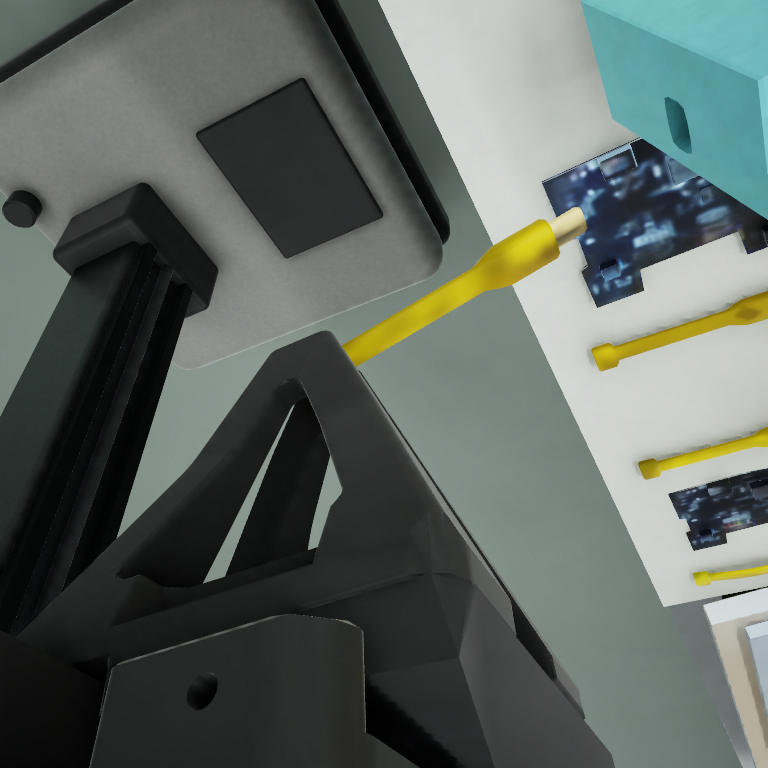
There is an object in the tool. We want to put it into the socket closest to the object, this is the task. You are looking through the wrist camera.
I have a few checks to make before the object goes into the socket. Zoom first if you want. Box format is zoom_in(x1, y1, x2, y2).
zoom_in(440, 40, 760, 360)
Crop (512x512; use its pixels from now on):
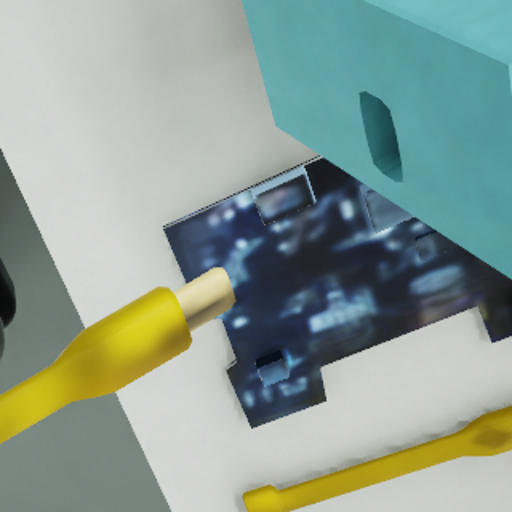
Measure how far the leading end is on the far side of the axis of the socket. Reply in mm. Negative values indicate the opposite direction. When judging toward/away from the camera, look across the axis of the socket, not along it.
4.8
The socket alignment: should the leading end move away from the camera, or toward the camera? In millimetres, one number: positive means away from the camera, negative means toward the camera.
-4.8
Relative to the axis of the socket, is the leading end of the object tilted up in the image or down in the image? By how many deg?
down, 1 deg
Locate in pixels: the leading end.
(228, 284)
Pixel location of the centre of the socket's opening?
(381, 137)
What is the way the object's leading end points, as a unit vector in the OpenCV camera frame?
[0.86, -0.50, -0.11]
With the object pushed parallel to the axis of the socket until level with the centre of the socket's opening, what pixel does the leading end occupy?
(389, 185)
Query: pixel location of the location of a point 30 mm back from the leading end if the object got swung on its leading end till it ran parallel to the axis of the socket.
(23, 411)
